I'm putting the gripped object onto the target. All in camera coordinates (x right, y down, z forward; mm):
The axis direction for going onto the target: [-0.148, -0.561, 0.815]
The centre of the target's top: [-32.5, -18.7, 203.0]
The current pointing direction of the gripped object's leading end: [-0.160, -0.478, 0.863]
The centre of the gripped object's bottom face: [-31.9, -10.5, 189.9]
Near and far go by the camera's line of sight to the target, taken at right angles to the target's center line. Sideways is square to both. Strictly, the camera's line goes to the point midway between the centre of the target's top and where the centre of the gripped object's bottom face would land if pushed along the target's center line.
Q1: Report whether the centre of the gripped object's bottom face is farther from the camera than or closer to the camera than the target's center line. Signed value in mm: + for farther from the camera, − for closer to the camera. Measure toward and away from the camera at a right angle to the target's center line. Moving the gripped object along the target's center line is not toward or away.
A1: -1
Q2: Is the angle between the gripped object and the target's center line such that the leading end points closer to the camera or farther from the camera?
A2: farther
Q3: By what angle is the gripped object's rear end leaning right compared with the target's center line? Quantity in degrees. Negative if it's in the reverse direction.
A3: 0
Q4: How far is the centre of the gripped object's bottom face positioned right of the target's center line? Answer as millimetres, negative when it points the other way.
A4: -2
